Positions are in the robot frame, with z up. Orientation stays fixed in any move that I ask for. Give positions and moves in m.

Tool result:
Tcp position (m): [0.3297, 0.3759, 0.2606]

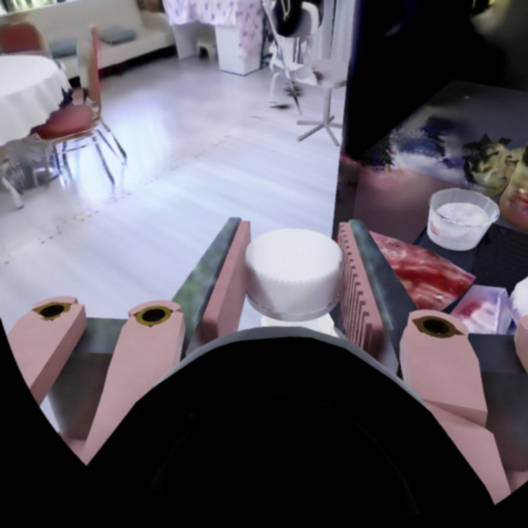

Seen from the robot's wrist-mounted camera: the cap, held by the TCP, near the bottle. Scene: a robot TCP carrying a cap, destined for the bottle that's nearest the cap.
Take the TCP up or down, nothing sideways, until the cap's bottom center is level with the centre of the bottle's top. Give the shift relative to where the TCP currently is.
[0.0000, 0.0000, -0.0142]
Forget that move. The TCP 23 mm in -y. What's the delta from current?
[0.0000, -0.0230, 0.0000]
